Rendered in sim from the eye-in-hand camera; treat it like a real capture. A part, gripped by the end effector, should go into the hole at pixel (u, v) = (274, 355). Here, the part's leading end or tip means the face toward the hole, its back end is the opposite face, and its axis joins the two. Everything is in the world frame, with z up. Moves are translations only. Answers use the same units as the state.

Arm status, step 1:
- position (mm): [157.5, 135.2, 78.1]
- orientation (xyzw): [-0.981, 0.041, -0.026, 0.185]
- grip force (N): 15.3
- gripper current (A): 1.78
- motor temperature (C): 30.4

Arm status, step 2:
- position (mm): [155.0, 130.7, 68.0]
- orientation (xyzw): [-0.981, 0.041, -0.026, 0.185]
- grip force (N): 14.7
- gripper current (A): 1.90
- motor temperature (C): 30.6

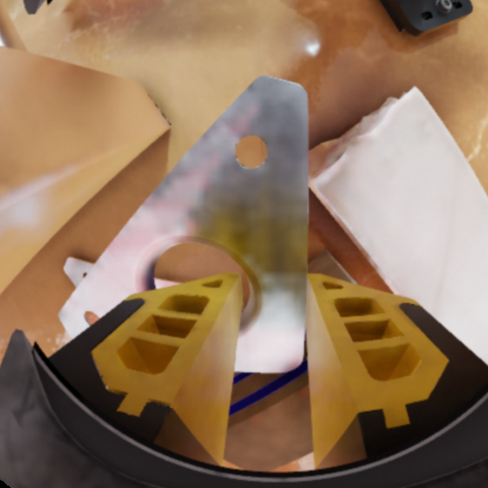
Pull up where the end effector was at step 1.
[157.5, 135.2, 78.1]

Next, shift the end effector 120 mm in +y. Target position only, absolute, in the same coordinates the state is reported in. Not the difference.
[155.0, 250.7, 68.0]
